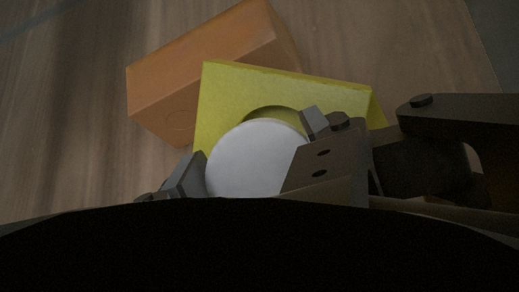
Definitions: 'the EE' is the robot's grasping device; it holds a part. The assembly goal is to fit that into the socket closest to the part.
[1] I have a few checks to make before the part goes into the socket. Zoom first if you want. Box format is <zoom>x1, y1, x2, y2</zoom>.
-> <zoom>150, 20, 380, 250</zoom>
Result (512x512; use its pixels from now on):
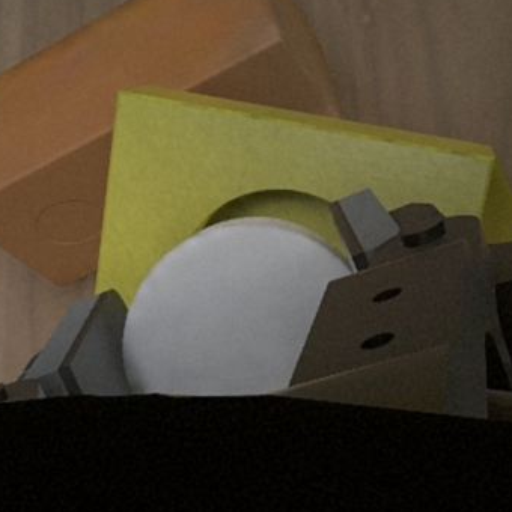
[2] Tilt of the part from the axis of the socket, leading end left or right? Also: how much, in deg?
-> left, 8 deg
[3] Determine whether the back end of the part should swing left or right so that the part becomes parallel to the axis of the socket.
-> left
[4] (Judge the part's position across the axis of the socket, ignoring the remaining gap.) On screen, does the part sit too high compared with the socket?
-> Yes
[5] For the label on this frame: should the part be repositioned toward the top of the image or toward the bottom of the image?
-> Bottom
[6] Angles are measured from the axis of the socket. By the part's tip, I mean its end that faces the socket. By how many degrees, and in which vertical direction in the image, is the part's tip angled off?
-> 8° down
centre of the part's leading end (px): [256, 331]
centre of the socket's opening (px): [280, 297]
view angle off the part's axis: 10 deg
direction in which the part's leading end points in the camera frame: [0.07, -0.11, 0.99]
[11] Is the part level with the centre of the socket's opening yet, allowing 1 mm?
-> no
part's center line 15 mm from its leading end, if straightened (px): [236, 361]
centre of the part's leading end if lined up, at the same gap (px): [242, 354]
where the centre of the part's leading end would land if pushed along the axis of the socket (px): [292, 278]
